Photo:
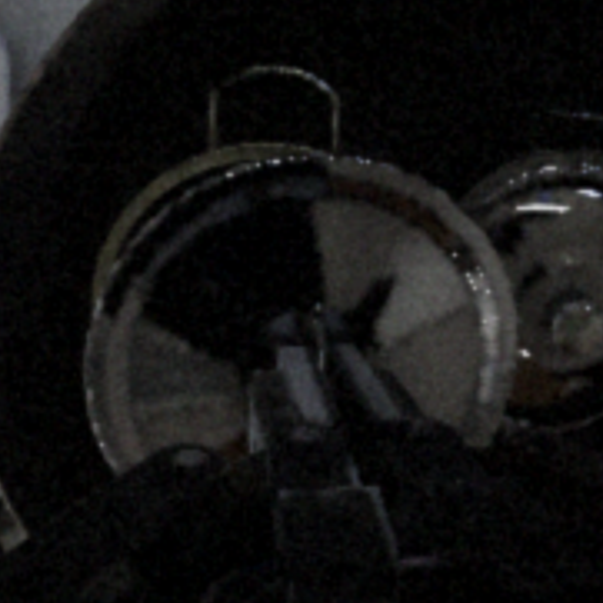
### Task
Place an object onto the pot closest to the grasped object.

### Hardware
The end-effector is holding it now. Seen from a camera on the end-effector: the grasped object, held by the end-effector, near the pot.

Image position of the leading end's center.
(309, 375)
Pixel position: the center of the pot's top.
(265, 319)
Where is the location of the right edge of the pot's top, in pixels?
(442, 318)
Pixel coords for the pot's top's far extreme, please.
(265, 465)
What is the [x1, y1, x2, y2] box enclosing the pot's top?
[92, 143, 440, 464]
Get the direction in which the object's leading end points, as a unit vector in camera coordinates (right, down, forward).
[0.05, -0.34, 0.94]
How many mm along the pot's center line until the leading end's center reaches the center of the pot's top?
41.3 mm
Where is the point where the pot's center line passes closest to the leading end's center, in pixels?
(260, 395)
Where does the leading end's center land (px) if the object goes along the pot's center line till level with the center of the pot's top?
(304, 301)
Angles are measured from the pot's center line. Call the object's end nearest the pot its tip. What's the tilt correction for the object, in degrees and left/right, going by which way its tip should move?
9° right
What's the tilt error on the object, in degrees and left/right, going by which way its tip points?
9° left
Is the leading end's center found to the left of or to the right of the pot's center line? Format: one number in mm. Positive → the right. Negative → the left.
+10.9
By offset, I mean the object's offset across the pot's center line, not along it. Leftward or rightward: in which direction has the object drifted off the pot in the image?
Rightward
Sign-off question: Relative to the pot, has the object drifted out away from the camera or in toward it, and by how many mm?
In toward the camera, 5.4 mm
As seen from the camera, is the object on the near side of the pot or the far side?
near
